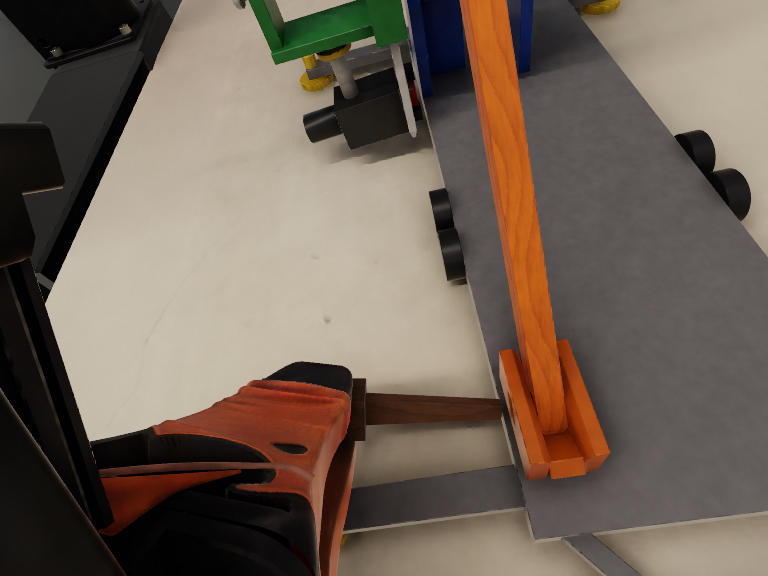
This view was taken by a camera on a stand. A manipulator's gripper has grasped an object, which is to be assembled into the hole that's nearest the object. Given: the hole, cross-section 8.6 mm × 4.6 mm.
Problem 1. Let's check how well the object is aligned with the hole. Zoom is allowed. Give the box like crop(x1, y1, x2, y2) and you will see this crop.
crop(380, 310, 550, 480)
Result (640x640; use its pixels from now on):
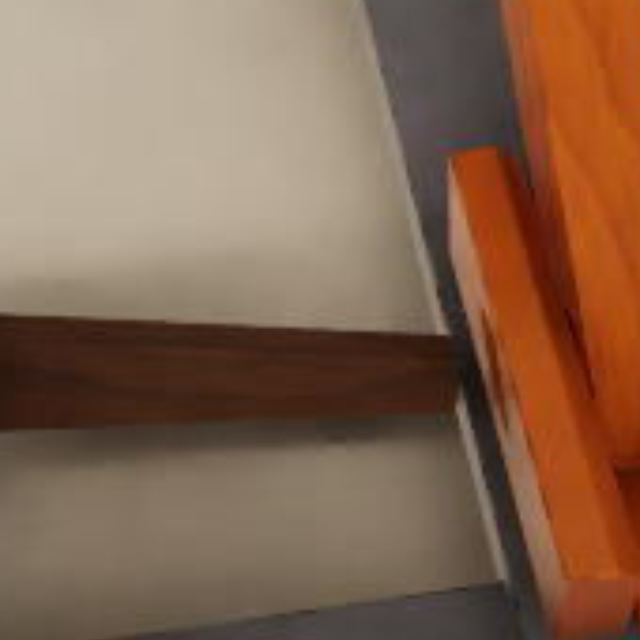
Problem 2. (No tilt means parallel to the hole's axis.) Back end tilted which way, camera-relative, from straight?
Toward the camera.
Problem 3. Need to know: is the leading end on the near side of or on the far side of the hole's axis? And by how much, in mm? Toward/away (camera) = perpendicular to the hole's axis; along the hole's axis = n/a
Hard to tell from this view: somewhere between 6 mm to the near side and 8 mm to the far side. A closer look or another angle would help.
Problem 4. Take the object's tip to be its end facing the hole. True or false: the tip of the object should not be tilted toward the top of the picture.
False
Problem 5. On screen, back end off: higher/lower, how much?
Higher, 10°
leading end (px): [454, 373]
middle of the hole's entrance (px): [496, 369]
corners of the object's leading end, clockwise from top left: [450, 331], [462, 363], [457, 415], [445, 383]
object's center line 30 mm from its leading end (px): [73, 372]
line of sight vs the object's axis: 77°
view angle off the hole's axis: 85°
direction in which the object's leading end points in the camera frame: [1.00, 0.00, -0.02]
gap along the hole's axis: 3 mm
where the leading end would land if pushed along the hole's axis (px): [495, 366]
